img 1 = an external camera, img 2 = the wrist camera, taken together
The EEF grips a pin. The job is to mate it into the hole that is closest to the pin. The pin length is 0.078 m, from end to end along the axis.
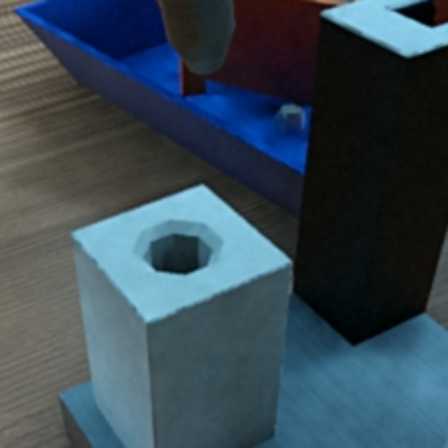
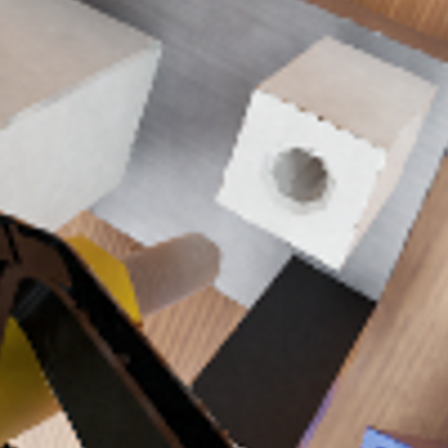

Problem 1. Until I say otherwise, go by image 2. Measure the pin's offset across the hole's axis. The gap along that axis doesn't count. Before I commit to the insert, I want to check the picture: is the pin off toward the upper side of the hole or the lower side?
It's off toward the lower side in the picture.
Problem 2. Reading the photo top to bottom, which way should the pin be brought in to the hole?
Toward the top
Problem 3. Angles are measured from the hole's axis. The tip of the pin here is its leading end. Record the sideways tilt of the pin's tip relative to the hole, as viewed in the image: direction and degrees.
Right, 2°
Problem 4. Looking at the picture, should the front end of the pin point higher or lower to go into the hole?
higher
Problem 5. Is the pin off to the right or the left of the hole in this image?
The left
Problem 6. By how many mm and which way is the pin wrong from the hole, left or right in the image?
3.5 mm left
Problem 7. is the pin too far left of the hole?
yes
